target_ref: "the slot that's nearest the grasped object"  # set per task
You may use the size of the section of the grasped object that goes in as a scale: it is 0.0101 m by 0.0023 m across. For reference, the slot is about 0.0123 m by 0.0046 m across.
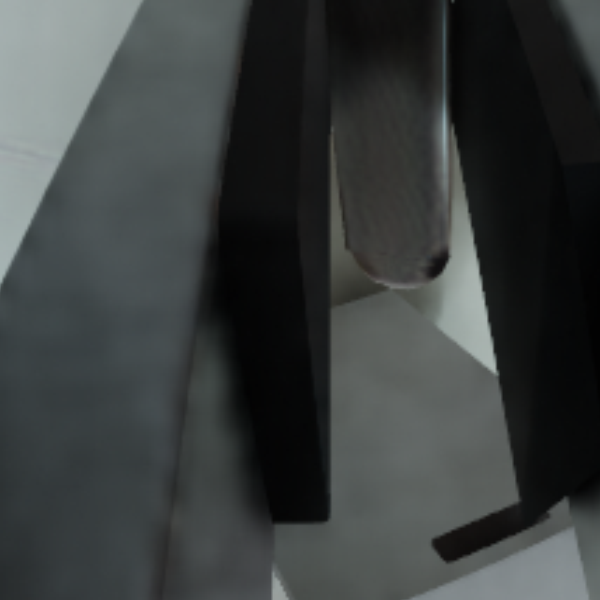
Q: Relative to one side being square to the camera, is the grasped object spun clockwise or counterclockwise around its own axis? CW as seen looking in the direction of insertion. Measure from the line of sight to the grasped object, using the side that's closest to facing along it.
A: clockwise

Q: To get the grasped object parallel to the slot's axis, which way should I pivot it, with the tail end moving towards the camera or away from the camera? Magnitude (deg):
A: away, 9°

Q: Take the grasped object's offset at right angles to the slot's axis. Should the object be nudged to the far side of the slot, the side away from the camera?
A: No

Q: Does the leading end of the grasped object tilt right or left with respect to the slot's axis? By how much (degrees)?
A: left, 4°

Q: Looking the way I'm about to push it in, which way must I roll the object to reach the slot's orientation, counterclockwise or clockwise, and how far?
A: Counterclockwise, 37°.

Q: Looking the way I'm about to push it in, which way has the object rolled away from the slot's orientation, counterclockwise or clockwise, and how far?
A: Clockwise, 37°.

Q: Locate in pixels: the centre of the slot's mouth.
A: (490, 529)

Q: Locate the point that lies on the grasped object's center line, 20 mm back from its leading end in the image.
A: (388, 93)

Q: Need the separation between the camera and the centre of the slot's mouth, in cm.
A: 10.4 cm

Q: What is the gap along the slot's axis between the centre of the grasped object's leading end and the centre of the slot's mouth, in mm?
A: 28.7 mm

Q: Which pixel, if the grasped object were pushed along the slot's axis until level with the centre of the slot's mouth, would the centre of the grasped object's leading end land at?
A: (440, 519)

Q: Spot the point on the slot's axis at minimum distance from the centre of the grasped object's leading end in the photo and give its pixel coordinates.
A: (457, 294)
